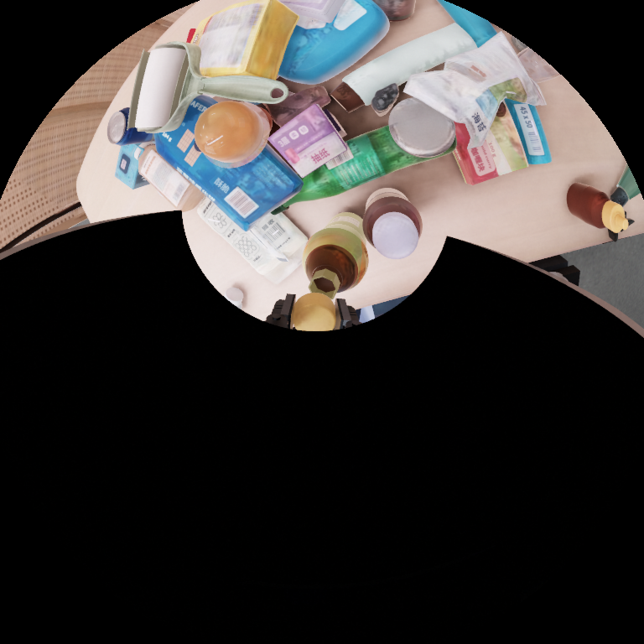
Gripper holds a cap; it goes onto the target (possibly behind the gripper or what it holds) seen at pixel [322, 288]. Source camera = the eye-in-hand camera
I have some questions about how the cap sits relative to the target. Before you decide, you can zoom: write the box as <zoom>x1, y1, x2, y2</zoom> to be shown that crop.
<zoom>280, 260, 380, 360</zoom>
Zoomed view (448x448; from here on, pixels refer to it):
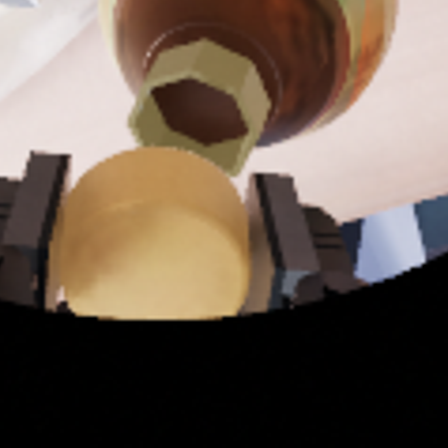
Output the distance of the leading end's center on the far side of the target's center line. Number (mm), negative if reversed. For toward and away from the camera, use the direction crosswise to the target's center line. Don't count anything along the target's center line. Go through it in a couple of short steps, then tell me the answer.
Leading end at (155, 220), target at (191, 130)
Gap along the axis ≈ 27.8 mm
Pushed straight on, it lands at (191, 137)
Its miss has a component of 7.1 px further from the camera
Scale that way ≈ 4.43 px/mm
Offset = 7.1 / 4.43 = 1.6 mm
Final answer: 1.6
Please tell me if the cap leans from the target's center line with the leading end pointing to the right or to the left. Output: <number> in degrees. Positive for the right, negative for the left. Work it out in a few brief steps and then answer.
Leading end at (155, 220)
10 mm back along its center line: (154, 257)
If it were straight, that would be at (139, 256)
The difference has a component of 13.6 px to the right
At about 6.22 px/mm, that's 13.6 / 6.22 = 2.2 mm
Its rear end leans asin(2.2 / 10) = 13° that way, so its leading end points to the left
Final answer: -13
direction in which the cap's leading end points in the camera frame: [-0.01, -0.63, 0.78]
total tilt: 13°
